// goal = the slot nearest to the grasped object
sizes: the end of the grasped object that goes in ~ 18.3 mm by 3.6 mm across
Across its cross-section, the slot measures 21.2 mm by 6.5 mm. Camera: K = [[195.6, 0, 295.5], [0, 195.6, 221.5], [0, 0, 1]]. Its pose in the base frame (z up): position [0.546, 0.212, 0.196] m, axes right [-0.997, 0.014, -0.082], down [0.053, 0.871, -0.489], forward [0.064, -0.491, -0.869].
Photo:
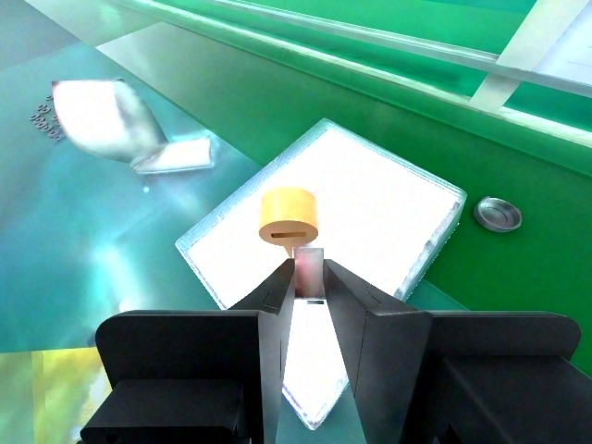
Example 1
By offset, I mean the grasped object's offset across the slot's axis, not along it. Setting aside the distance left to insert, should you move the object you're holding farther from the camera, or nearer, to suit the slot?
Nearer
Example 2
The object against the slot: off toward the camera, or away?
away
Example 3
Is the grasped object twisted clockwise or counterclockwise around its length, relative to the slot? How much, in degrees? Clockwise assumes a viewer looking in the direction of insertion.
5° clockwise
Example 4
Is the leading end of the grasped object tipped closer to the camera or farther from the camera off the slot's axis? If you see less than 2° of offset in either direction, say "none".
closer
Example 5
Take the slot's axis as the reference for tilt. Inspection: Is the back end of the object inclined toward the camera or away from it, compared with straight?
The back end is inclined 5° away from the camera.
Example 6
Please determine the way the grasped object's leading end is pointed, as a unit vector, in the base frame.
[-0.02, -1.00, 0.09]
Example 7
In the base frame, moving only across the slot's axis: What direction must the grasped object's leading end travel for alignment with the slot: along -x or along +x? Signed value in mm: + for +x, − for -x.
11
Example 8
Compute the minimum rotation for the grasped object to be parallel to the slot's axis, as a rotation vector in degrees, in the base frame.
[5, 0, 1]
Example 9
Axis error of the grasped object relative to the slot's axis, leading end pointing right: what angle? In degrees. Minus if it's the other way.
1
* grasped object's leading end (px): x=307, y=247
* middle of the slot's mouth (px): x=288, y=235
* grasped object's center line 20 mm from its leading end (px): x=308, y=283
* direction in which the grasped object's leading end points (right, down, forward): [0.00, -0.91, 0.41]
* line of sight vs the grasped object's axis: 73°
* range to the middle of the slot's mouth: 11.7 cm
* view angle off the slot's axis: 64°
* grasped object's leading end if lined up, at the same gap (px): x=288, y=246
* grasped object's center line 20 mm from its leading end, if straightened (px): x=309, y=282
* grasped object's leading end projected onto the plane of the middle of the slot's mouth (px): x=307, y=236
